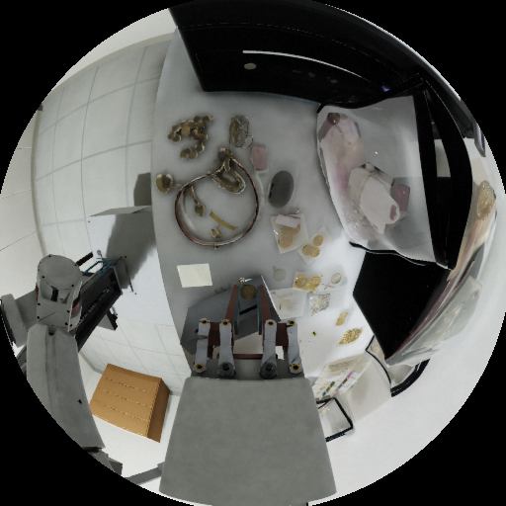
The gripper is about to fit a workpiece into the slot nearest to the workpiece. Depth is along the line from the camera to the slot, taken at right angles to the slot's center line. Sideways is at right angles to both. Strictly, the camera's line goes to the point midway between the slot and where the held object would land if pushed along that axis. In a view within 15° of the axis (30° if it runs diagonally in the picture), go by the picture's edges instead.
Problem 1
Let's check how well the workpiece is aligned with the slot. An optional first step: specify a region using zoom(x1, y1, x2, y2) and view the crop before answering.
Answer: zoom(200, 260, 300, 360)
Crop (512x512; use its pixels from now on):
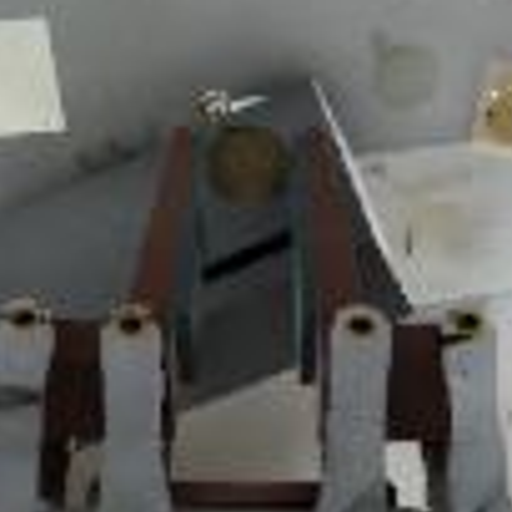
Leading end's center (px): x=267, y=203
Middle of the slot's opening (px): x=247, y=256
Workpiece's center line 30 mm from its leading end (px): x=212, y=100
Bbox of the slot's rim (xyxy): [199, 226, 298, 286]
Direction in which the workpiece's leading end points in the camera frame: [0.42, 0.87, 0.26]
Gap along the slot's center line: 12 mm
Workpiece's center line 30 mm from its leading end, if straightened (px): x=211, y=108
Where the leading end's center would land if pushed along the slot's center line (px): x=288, y=238
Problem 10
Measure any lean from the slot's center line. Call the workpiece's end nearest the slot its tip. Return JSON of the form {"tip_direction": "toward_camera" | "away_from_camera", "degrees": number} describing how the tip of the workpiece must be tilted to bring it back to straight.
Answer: {"tip_direction": "away_from_camera", "degrees": 7}
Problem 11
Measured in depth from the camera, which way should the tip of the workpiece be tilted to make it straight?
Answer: Away from the camera
